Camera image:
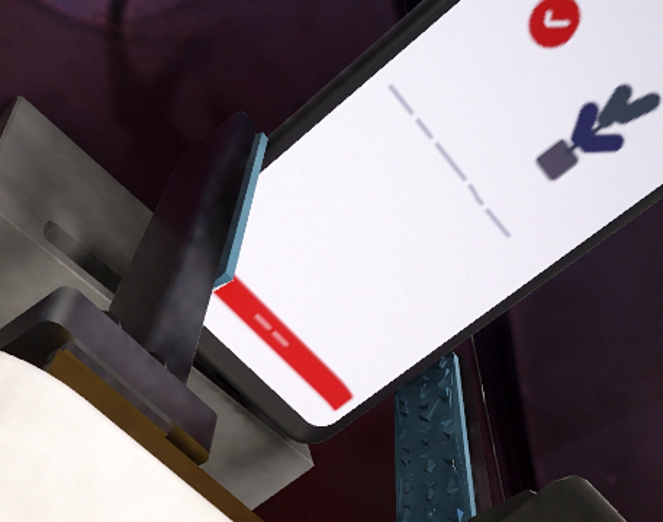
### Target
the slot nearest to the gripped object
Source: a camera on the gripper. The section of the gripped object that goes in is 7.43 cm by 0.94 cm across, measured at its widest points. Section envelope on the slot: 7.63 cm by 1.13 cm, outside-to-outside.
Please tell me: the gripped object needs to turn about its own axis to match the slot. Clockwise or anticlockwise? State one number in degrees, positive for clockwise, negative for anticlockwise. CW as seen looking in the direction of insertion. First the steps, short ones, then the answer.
Across its leading end, its midline runs from [126, 284] to [295, 438]
Matched to the slot, that would run from [125, 289] to [293, 432]
So it's rolled about 4° clockwise
Final answer: -4
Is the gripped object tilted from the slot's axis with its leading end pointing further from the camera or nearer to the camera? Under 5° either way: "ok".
ok
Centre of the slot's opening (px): [152, 314]
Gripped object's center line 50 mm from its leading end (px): [367, 245]
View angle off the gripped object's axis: 71°
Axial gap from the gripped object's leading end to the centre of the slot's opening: 5.7 mm
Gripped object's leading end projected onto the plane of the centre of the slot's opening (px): [199, 378]
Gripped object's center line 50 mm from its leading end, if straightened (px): [365, 245]
